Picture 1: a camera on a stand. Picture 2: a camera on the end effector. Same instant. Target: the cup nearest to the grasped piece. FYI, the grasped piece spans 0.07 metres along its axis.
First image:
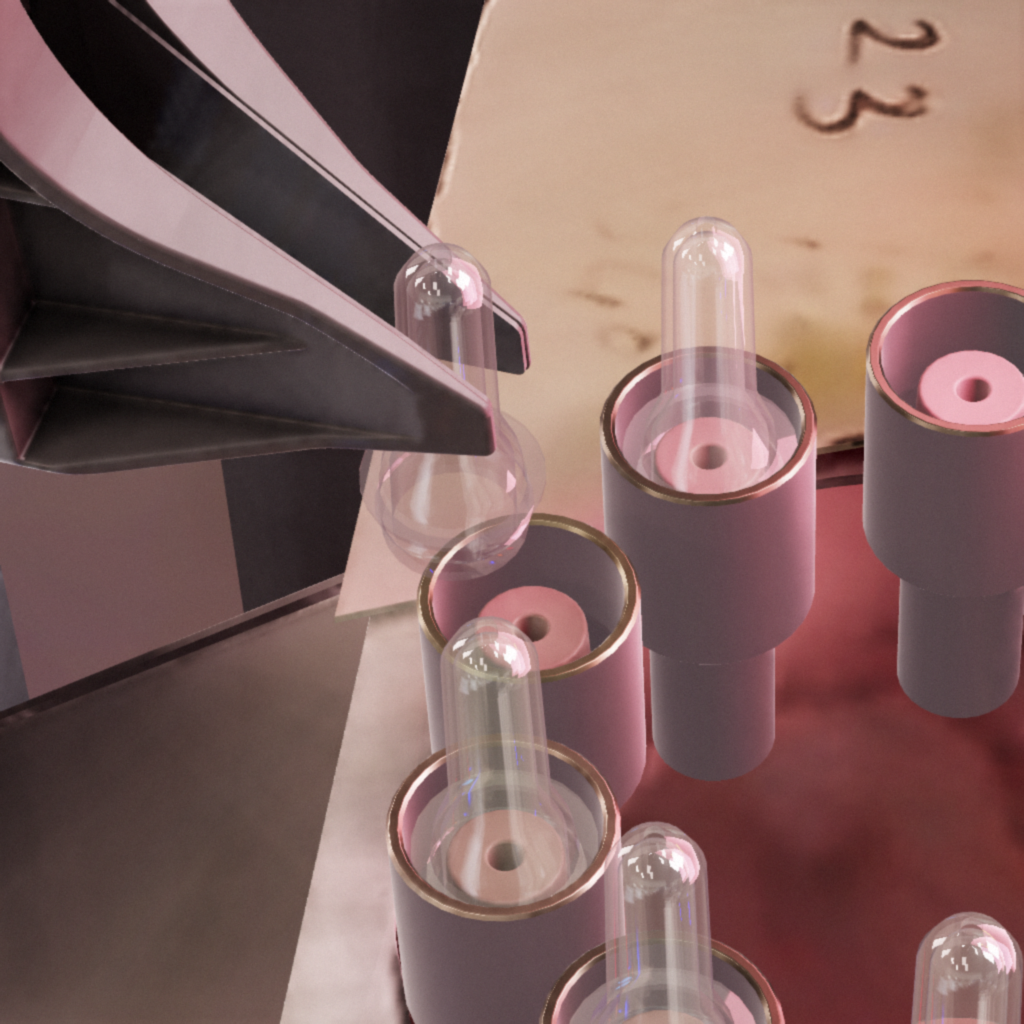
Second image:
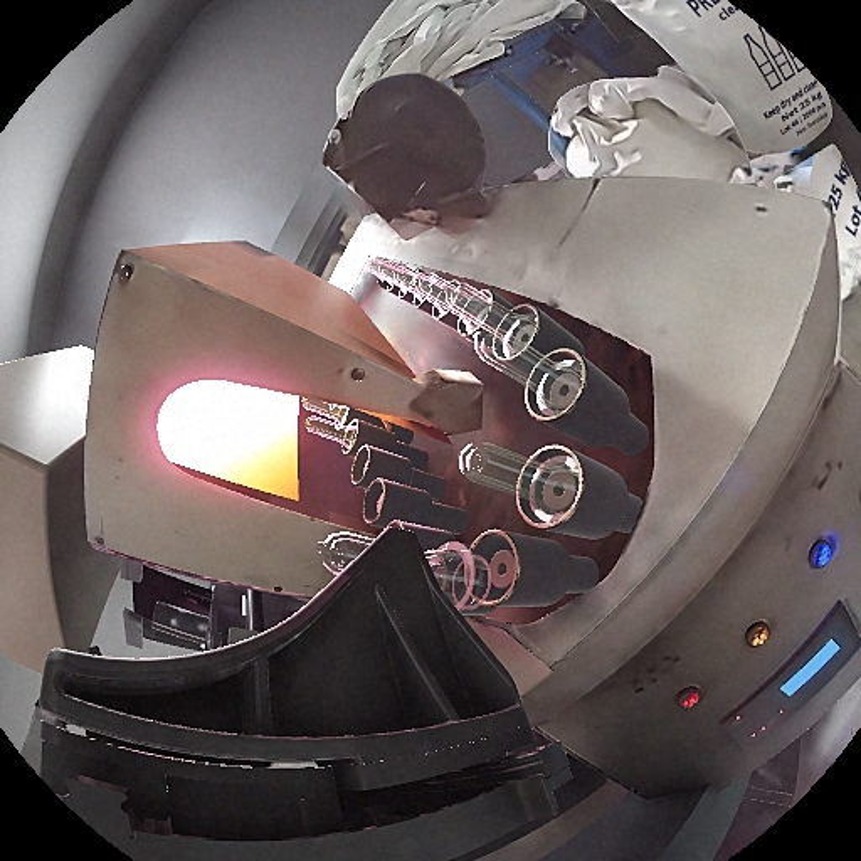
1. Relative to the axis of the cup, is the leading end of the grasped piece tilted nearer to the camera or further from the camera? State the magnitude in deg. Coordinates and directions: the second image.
1° further
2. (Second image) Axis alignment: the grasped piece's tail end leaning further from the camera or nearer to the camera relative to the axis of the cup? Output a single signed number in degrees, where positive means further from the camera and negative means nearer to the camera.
-1
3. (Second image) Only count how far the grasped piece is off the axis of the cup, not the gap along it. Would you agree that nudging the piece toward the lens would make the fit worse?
Yes
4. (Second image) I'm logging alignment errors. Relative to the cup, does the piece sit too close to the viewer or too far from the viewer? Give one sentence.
It sits too close to the viewer.
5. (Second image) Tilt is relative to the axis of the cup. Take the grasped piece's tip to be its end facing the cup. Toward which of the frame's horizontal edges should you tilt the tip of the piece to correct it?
Toward the top edge
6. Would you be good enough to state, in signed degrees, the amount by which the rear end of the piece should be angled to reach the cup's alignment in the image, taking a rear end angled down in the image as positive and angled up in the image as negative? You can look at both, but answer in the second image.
+4°
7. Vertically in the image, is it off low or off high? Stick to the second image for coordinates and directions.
Low
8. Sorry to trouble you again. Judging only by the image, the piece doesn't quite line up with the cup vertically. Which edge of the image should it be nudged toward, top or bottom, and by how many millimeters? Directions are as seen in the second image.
Top, 7.5 mm
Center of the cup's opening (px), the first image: [528, 594]
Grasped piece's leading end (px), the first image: [455, 522]
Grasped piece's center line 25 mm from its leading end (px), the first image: [450, 430]
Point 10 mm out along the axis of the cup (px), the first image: [525, 556]
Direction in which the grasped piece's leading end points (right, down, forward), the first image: [0.02, 0.61, 0.79]
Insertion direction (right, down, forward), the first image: [0.05, 0.66, 0.75]
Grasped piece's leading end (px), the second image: [470, 582]
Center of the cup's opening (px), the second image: [489, 568]
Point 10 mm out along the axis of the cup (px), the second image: [473, 566]
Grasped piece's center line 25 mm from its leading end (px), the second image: [424, 573]
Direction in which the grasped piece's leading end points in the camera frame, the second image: [0.79, 0.38, 0.48]
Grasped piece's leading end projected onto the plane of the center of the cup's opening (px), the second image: [500, 584]
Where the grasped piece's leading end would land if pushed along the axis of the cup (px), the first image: [461, 593]
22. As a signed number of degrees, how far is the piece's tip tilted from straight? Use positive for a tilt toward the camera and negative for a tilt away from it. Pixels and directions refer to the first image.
-4°
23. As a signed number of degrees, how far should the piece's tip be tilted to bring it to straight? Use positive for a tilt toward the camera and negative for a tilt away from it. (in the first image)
+4°
